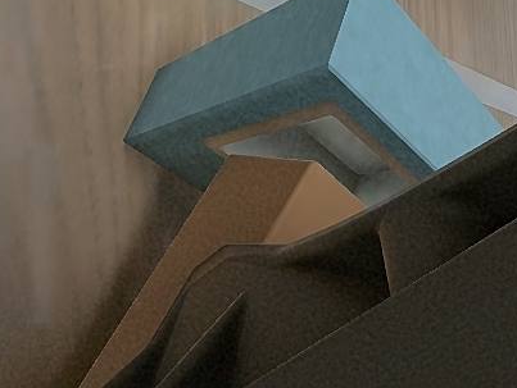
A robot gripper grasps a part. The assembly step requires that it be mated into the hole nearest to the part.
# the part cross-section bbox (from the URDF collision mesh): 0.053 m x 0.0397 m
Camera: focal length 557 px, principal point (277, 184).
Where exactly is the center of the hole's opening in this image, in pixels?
(337, 187)

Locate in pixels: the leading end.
(333, 210)

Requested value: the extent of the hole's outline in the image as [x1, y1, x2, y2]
[217, 114, 458, 235]

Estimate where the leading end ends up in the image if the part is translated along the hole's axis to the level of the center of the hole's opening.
(342, 179)

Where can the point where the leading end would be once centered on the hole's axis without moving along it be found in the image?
(328, 218)

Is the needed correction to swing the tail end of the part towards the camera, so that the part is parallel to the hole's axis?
yes

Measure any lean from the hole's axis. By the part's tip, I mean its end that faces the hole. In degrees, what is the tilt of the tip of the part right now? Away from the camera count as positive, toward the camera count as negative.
-8°

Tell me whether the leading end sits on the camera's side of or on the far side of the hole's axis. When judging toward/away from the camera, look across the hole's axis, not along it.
camera's side

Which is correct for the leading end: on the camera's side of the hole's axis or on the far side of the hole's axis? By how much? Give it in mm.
camera's side, 5.7 mm

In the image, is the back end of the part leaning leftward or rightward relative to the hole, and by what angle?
Leftward, 13°
